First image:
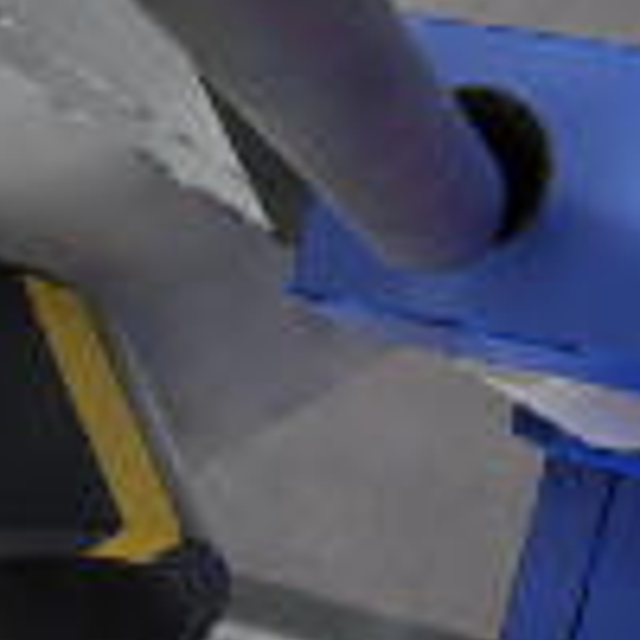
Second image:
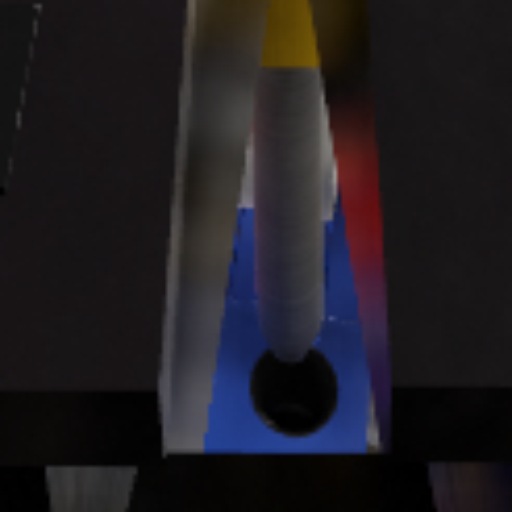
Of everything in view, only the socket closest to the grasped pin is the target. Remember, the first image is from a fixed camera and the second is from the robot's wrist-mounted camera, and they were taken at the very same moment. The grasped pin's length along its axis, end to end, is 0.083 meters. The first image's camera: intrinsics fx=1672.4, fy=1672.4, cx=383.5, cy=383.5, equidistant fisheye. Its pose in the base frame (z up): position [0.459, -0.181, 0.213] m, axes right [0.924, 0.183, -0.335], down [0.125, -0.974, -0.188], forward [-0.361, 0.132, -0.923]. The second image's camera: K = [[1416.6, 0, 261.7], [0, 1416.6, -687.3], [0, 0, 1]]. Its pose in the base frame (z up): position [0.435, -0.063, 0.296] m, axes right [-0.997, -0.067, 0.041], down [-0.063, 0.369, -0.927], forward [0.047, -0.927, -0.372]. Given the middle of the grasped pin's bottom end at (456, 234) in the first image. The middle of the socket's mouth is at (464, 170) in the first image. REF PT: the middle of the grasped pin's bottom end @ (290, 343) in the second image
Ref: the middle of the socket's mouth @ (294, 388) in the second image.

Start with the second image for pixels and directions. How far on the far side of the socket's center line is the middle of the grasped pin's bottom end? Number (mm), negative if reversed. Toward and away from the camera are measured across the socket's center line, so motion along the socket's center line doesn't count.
4
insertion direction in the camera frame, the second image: [-0.04, 0.93, 0.37]
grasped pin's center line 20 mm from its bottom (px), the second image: (288, 221)
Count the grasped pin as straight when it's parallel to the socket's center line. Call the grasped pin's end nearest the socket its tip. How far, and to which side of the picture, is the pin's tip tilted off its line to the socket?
3° to the right
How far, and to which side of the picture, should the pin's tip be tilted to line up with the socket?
3° to the left
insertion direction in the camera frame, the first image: [0.34, 0.19, 0.92]
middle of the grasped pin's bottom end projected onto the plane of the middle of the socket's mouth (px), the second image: (289, 351)
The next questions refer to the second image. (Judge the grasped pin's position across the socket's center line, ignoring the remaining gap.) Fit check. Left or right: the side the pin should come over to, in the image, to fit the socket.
Right
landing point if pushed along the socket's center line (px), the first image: (463, 241)
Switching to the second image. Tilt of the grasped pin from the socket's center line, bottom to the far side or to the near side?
far side
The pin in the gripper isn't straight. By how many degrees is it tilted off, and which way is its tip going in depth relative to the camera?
2°, tip away from the camera
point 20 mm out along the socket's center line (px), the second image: (304, 258)
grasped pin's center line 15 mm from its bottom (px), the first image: (370, 123)
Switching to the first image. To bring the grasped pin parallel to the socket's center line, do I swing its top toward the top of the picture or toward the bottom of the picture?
down
